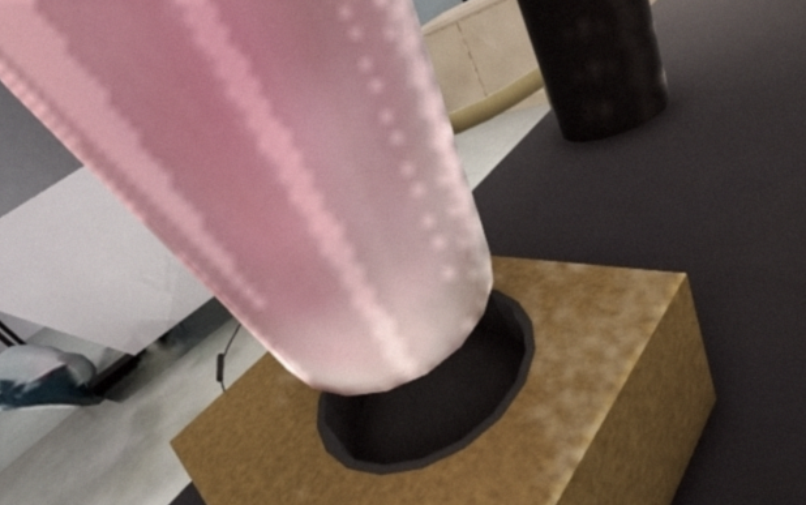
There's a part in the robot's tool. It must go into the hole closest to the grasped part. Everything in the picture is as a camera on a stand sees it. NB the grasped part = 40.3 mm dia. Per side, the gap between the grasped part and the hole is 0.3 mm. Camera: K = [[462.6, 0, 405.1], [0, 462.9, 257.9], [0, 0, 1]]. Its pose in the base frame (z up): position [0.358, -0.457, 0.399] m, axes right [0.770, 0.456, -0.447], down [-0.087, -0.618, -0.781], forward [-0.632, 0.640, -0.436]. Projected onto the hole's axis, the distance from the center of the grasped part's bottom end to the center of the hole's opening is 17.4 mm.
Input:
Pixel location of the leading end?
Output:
(378, 287)
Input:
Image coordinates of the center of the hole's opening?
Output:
(418, 363)
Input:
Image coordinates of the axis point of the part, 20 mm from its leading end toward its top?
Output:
(328, 204)
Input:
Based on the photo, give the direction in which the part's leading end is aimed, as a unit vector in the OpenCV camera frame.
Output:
[0.32, 0.66, 0.68]
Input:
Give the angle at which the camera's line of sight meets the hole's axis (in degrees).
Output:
52
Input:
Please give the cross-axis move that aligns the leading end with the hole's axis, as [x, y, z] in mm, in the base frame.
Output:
[0.6, -2.0, 0.0]
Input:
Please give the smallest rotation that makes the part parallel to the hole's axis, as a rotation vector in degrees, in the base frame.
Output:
[-10, -14, 0]
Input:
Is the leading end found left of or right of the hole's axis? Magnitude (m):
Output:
0.0011 m right
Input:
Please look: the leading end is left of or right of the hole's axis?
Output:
right
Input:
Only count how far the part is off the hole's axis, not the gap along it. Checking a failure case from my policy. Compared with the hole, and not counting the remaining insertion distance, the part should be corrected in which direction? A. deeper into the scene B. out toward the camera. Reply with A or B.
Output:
B
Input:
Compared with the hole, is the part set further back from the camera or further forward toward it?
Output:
Further back
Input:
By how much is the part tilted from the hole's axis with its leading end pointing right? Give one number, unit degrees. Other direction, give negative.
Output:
-1
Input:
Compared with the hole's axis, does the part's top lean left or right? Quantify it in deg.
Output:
1 degree right
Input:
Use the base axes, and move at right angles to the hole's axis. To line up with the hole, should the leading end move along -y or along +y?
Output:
-y
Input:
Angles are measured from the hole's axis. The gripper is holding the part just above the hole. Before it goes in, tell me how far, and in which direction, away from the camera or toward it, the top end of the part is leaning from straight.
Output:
17 degrees, toward the camera
